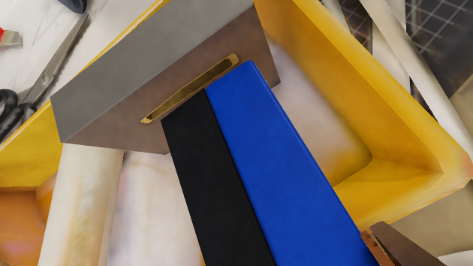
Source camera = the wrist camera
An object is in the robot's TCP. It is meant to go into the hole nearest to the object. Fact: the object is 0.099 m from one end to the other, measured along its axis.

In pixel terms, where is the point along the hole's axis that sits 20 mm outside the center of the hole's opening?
(203, 126)
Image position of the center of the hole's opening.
(186, 91)
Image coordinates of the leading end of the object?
(203, 91)
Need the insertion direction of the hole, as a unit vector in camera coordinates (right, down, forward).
[-0.44, -0.85, 0.29]
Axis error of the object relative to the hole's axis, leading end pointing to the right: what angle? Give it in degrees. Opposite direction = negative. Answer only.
3
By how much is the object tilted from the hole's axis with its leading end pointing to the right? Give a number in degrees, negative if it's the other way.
3
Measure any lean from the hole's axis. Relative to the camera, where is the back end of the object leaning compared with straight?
Toward the camera
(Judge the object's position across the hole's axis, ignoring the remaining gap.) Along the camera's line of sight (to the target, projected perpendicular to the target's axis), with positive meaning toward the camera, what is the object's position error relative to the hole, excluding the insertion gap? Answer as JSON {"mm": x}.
{"mm": 8.6}
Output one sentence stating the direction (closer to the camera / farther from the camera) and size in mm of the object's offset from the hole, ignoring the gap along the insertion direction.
The object is 8.6 mm closer to the camera.
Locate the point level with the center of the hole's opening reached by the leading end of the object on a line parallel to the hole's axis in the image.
(195, 75)
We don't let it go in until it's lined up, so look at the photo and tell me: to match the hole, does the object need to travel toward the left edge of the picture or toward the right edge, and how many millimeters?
Toward the left edge, 6.5 mm
